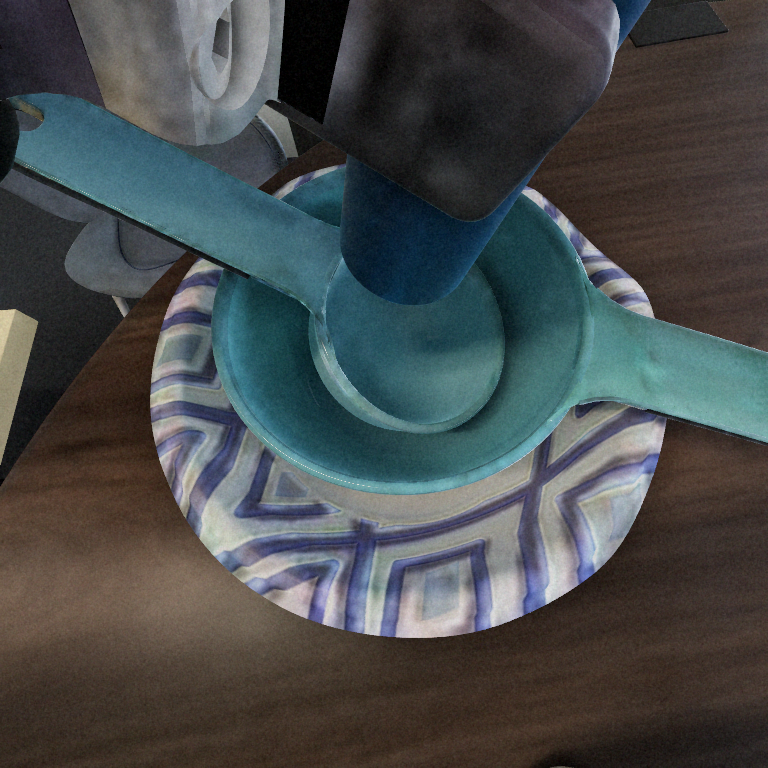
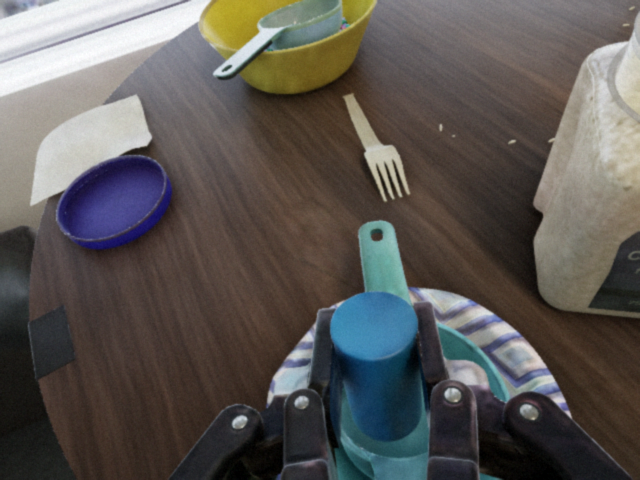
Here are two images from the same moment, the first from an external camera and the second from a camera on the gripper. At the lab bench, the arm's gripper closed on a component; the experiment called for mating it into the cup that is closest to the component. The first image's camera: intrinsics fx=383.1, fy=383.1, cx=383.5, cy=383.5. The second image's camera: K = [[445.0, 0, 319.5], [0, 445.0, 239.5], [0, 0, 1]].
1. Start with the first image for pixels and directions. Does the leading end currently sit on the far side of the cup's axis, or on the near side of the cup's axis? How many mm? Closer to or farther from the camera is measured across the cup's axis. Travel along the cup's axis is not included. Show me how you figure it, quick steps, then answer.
The first image: leading end at x=405, y=247, cup at x=399, y=299
The second image: leading end at x=386, y=407, cup at x=407, y=407
Let g be the gap along the axis, d the offset away from the first image's camera, and s the offset to the right in the first image
s ≈ 1.3 mm
In the first image it looks 11.8 mm out along the axis: 0.52 g + 0.85 d - 0.01 s = 11.8
In the second image it looks -9.0 mm across the axis (right is positive): -0.9 d - 0.44 s = -9.0
Solving: g = 7.4 mm, d = 9.4 mm
Answer: far side, 9.4 mm

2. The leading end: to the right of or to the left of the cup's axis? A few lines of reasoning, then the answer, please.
Leading end at x=405, y=247, cup at x=399, y=299
Gap along the axis ≈ 7.3 mm
Pushed straight in, it lands at x=405, y=266
Its miss has a component of 5.5 px right
Scale that way ≈ 4.11 px/mm
Offset = 5.5 / 4.11 = 1.3 mm
Answer: right

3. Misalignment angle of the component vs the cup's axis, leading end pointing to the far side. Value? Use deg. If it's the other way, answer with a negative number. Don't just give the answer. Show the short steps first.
Leading end at x=405, y=247
10 mm back along its center line: x=416, y=217
If it were straight, that would be at x=406, y=214
The difference has a component of 1.7 px to the near side
At about 3.92 px/mm, that's 1.7 / 3.92 = 0.4 mm
Its upper end leans asin(0.4 / 10) = 2° that way, so its leading end points to the far side
Answer: 2

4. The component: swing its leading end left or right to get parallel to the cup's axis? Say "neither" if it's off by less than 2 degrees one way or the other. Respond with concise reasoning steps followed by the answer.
Leading end at x=405, y=247
10 mm back along its center line: x=416, y=217
If it were straight, that would be at x=406, y=214
The difference has a component of 10.4 px right
At about 4.9 px/mm, that's 10.4 / 4.9 = 2.1 mm
Its upper end leans asin(2.1 / 10) = 12° that way, so its leading end points left
Answer: right

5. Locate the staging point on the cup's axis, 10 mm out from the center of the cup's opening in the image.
x=399, y=275

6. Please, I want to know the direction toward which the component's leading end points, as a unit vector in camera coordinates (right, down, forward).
[-0.17, 0.28, 0.95]

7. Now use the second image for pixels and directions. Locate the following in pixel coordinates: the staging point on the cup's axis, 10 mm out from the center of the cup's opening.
x=407, y=401

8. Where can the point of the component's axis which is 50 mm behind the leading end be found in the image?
x=376, y=338

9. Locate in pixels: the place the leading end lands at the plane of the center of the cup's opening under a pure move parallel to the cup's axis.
x=386, y=412
